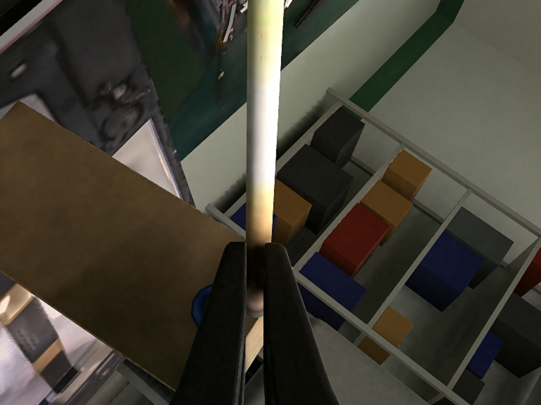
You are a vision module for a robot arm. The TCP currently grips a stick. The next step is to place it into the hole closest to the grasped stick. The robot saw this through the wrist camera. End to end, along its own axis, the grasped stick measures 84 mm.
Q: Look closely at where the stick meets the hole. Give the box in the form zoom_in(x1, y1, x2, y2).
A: zoom_in(150, 180, 330, 360)
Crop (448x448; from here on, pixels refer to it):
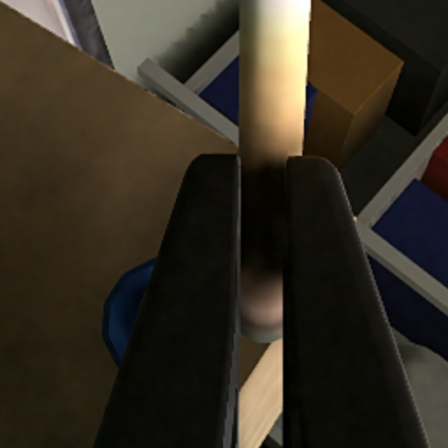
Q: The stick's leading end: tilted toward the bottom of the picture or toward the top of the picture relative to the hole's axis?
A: down
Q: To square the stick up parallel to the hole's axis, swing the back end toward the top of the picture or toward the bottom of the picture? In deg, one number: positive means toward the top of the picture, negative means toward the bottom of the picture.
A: -23.9
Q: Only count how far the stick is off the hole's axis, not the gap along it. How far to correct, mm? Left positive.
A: 8.3 mm
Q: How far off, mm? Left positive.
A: -8.3 mm
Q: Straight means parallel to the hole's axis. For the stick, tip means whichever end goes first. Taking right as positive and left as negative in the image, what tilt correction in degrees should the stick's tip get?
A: 1.5°
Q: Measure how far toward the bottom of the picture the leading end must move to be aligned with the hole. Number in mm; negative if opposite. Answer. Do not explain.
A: -0.7
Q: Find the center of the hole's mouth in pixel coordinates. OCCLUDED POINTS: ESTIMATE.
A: [167, 320]
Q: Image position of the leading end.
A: [265, 319]
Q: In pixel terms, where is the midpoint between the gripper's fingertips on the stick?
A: [262, 191]
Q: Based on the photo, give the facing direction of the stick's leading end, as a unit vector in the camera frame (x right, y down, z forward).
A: [-0.03, 0.72, 0.69]
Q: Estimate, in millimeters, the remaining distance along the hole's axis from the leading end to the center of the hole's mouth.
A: Hard to tell from nearly end-on: about 0 to 6 mm. A look from the side would help.
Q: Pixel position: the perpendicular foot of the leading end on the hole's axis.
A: [163, 310]
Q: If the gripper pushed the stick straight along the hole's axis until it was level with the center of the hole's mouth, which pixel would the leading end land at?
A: [265, 329]
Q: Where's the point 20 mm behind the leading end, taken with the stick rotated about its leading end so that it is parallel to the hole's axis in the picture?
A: [261, 256]
